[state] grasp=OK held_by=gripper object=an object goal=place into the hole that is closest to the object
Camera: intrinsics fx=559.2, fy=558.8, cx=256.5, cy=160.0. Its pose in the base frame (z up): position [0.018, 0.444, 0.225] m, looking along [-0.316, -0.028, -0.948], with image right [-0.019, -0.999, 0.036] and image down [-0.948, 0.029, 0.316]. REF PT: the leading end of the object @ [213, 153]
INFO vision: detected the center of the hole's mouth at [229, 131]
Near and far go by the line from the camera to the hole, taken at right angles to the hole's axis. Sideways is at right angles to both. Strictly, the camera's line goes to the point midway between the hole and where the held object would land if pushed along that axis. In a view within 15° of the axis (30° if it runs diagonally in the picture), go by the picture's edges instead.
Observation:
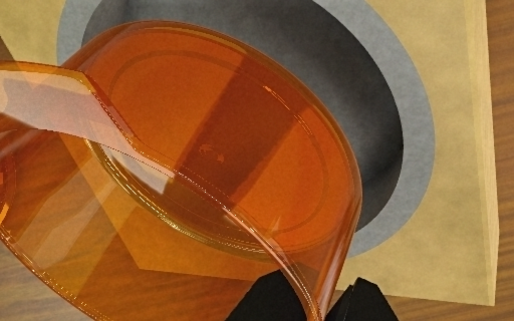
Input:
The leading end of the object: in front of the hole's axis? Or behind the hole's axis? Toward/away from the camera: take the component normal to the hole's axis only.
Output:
Behind
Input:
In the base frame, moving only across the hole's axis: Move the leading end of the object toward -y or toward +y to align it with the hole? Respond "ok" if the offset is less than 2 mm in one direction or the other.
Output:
-y
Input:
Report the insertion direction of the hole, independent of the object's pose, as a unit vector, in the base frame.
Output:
[0.37, -0.39, -0.85]
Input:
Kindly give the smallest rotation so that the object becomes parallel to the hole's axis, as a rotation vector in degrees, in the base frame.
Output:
[3, 5, -1]
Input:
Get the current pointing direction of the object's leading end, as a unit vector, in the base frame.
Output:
[0.44, -0.43, -0.79]
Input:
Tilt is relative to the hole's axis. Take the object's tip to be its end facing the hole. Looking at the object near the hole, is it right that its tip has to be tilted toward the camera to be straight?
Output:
No
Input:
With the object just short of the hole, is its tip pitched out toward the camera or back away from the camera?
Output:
Out toward the camera
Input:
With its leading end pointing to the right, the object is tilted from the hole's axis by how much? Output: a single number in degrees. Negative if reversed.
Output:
0
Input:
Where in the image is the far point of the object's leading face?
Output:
[171, 216]
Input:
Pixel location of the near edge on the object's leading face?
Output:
[276, 55]
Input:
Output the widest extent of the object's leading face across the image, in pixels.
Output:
312 px
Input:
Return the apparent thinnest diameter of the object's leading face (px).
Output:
190 px
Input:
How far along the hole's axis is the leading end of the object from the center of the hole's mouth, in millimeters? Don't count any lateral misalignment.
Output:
4 mm
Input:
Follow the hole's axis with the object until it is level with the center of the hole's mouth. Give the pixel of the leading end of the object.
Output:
[219, 143]
